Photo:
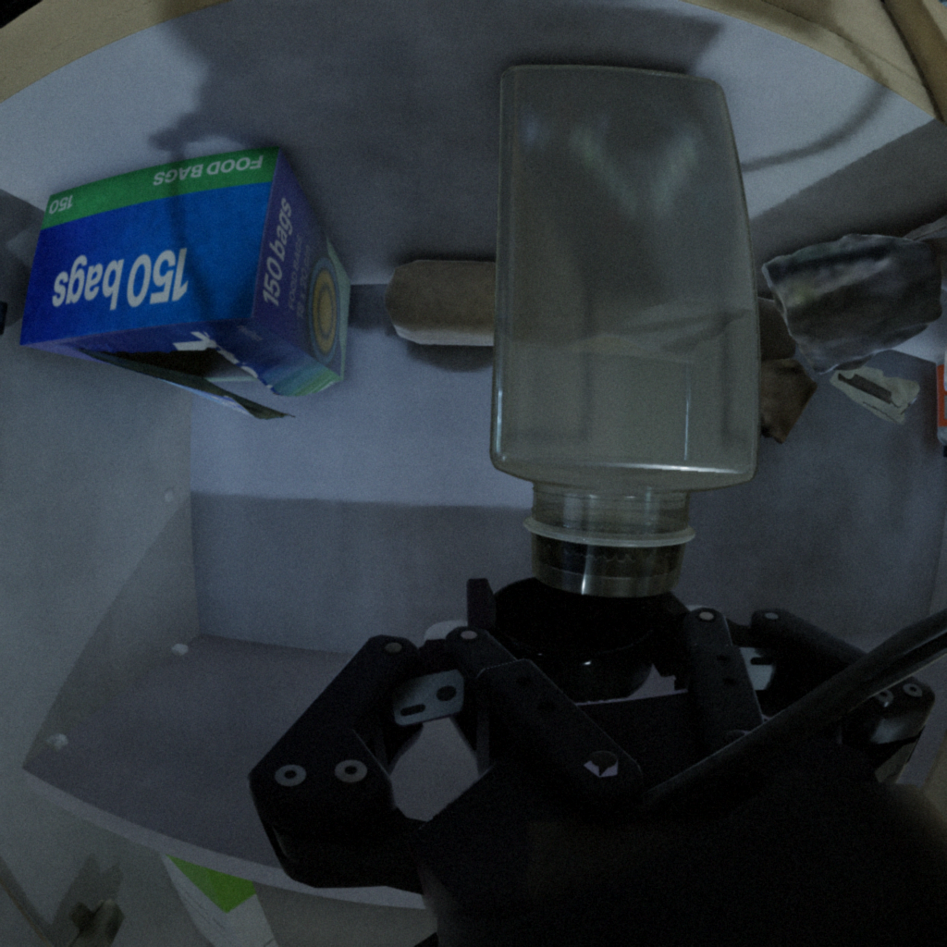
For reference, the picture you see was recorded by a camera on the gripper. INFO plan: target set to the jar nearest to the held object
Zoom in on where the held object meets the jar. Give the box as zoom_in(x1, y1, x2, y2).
zoom_in(360, 370, 750, 760)
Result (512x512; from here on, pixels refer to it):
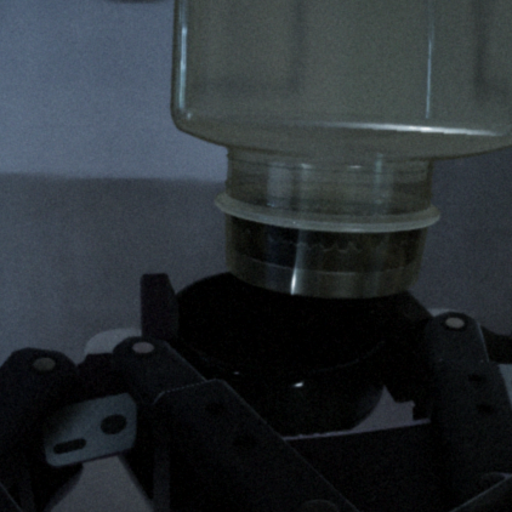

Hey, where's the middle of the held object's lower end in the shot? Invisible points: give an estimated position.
(279, 312)

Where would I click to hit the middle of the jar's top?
(322, 269)

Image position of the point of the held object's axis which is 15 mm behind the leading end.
(275, 365)

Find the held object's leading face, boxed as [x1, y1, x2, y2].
[164, 267, 393, 375]

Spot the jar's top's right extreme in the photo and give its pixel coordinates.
(418, 274)

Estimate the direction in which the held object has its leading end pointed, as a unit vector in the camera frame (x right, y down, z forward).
[-0.01, -0.98, -0.20]

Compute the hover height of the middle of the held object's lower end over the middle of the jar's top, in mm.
8.6 mm

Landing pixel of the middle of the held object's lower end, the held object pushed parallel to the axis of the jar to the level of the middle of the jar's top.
(282, 278)

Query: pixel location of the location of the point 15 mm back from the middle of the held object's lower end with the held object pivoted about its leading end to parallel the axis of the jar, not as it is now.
(273, 370)

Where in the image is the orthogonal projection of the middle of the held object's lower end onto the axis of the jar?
(318, 301)

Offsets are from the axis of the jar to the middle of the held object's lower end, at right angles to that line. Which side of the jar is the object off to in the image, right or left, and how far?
Left, 9.4 mm

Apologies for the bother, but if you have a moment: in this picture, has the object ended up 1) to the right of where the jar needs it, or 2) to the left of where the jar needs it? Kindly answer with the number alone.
2

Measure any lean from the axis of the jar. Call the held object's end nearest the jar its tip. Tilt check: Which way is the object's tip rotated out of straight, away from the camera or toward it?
The tip is rotated 9° toward the camera.

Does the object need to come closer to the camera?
No.

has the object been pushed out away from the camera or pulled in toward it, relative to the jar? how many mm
pulled in toward the camera, 11.1 mm

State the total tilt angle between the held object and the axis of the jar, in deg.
9°
